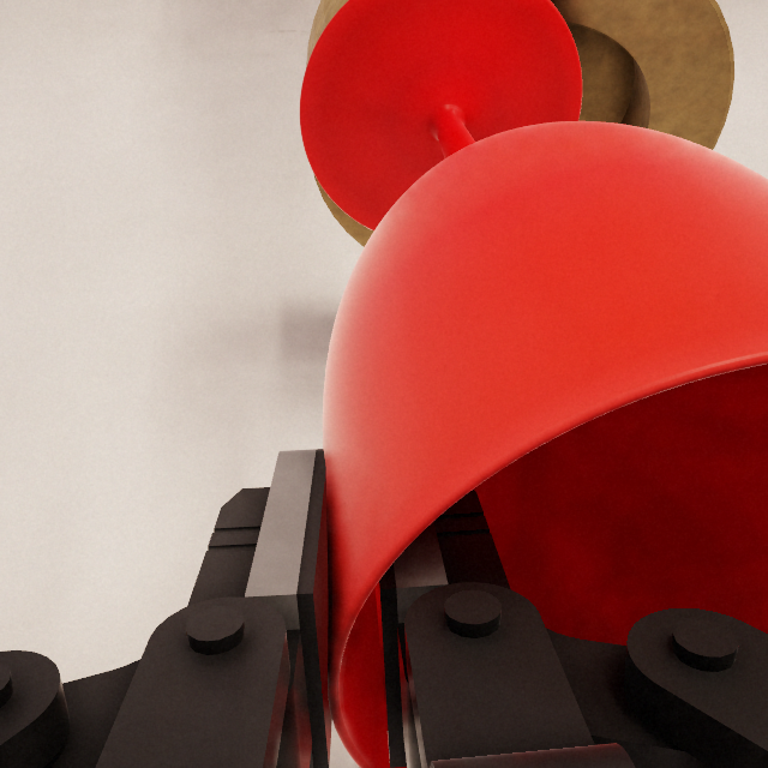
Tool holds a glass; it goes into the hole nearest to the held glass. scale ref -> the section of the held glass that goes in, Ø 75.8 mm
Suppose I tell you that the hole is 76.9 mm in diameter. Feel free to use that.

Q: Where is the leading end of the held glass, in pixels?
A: (441, 113)
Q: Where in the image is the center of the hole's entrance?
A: (518, 141)
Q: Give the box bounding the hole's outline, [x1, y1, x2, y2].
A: [390, 20, 649, 236]
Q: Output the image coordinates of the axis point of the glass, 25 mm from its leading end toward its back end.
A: (459, 149)
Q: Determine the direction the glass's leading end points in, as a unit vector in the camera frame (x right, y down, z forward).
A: [-0.12, -0.61, 0.78]
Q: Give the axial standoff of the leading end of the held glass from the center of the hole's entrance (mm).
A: 12
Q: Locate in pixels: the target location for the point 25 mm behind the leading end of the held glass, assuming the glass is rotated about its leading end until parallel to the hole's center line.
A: (453, 175)
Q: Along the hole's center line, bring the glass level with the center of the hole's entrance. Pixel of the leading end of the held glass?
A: (436, 86)
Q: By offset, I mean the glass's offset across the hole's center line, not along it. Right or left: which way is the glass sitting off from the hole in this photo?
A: left
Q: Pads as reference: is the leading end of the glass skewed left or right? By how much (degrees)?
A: 4 degrees left
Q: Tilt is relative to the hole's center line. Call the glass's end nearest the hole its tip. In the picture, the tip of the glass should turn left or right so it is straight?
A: right
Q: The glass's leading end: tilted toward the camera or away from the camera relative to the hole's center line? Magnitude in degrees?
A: 15 degrees away
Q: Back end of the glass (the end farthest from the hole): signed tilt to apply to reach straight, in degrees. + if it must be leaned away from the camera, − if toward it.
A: 15°
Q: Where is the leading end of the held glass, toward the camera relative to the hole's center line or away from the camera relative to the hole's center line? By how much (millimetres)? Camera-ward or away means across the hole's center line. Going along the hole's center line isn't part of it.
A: 26 mm toward
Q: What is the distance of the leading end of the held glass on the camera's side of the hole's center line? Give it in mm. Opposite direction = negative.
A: 26
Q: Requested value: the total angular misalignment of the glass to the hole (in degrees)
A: 17
